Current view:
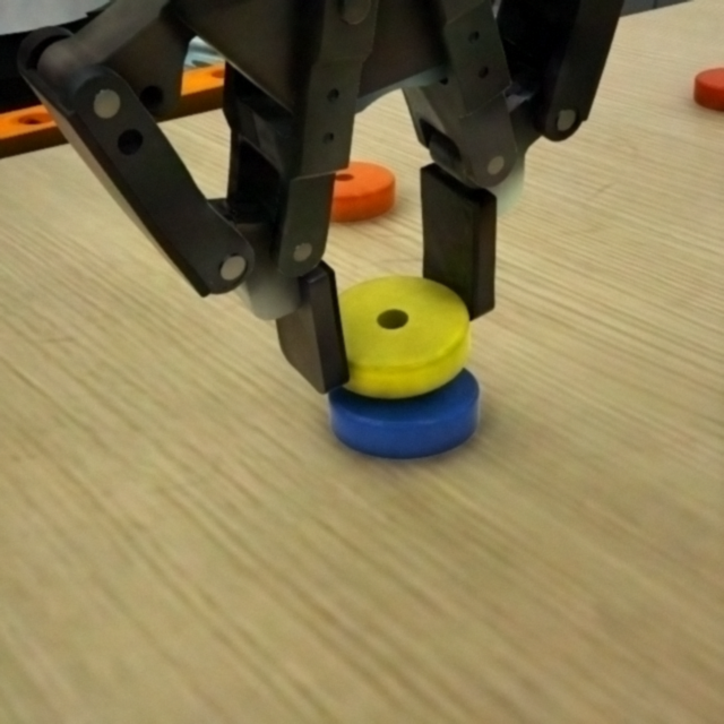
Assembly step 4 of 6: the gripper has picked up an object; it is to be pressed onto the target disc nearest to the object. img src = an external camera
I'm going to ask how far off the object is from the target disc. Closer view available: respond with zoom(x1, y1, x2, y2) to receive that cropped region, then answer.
zoom(240, 150, 560, 470)
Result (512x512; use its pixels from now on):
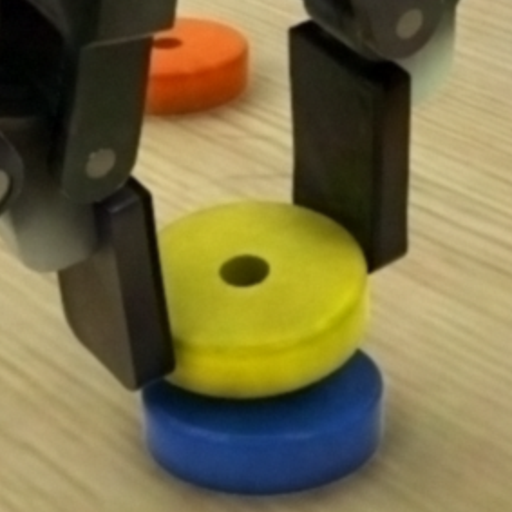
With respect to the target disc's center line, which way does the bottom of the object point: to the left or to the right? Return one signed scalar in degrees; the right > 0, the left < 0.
3
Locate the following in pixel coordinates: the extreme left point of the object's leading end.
x=132, y=330
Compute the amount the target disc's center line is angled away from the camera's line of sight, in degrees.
62°
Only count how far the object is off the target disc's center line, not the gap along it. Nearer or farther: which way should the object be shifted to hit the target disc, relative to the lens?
Nearer
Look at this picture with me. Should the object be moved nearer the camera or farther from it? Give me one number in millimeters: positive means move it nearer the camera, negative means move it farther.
+5.7 mm
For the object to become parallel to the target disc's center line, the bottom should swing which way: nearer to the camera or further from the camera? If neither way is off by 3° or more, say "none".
Nearer
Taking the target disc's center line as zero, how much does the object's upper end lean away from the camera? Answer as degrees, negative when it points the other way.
-13
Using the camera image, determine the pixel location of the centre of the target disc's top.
x=261, y=378
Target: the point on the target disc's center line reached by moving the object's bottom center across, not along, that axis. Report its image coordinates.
x=260, y=339
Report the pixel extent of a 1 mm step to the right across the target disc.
6.5
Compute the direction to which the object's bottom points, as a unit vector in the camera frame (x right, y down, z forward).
[0.09, 0.76, 0.64]
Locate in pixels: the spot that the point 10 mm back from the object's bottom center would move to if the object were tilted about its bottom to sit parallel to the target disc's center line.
x=248, y=263
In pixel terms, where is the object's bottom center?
x=250, y=322
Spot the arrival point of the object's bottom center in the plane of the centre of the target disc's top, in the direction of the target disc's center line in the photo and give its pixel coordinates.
x=251, y=360
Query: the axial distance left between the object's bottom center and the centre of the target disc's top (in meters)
0.0067 m
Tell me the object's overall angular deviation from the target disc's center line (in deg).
13°
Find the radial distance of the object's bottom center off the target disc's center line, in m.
0.0059 m
